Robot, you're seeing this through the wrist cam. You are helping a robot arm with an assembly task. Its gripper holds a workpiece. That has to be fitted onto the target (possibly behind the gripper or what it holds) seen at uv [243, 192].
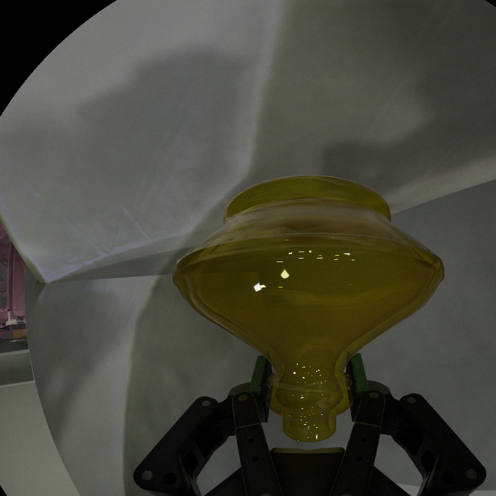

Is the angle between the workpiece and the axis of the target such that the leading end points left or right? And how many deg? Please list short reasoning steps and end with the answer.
Leading end at (306, 215)
50 mm back along its center line: (308, 298)
If it were straight, that would be at (325, 296)
The difference has a component of 17.1 px left
At about 1.76 px/mm, that's 17.1 / 1.76 = 9.7 mm
Its rear end leans asin(9.7 / 50) = 11° that way, so its leading end points right
Answer: right, 11°
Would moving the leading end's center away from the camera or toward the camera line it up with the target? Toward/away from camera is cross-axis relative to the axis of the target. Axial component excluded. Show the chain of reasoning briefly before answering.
Leading end at (306, 215), target at (243, 192)
Gap along the axis ≈ 17.2 mm
Pushed straight on, it lands at (301, 191)
Its miss has a component of 11.3 px away from the camera
Scale that way ≈ 0.82 px/mm
Offset = 11.3 / 0.82 = 13.8 mm
Answer: toward
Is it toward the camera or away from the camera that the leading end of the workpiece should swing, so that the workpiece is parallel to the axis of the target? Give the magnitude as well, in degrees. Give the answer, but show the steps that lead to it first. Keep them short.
If it were straight, the workpiece would be seen about 67° from end-on
It's seen about 68° from end-on
Its rear end leans 68 - 67 = 1° away from the camera, so its leading end points toward the camera
Answer: away, 1°
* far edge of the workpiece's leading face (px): (305, 238)
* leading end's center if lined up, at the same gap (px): (247, 218)
